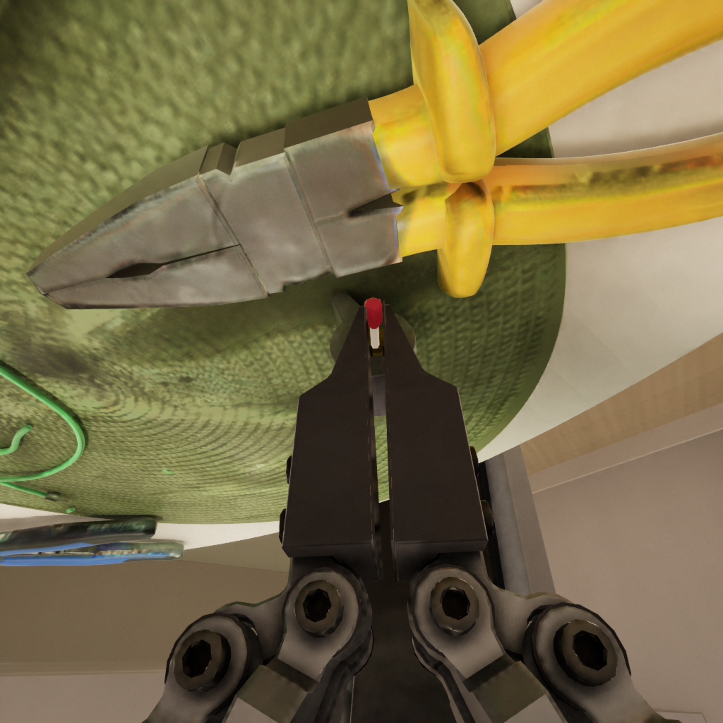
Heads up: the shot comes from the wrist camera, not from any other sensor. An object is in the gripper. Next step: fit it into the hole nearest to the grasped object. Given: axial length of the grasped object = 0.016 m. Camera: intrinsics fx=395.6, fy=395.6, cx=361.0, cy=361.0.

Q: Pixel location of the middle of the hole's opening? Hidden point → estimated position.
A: [372, 340]

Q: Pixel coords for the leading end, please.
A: [375, 346]

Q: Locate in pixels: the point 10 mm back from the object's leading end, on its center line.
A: [373, 319]

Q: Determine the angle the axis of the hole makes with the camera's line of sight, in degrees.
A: 41

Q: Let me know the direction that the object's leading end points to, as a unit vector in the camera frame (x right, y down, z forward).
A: [0.06, 0.65, 0.75]

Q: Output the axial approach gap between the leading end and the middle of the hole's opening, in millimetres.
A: 1

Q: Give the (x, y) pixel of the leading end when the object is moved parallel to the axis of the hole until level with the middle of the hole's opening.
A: [375, 349]

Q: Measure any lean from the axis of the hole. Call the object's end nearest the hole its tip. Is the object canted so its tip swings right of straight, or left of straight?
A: Left

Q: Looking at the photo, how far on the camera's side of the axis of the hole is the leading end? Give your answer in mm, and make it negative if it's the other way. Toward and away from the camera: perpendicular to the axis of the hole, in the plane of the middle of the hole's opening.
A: 3

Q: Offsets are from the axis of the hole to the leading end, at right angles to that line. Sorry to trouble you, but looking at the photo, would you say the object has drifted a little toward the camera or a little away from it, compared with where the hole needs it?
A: toward
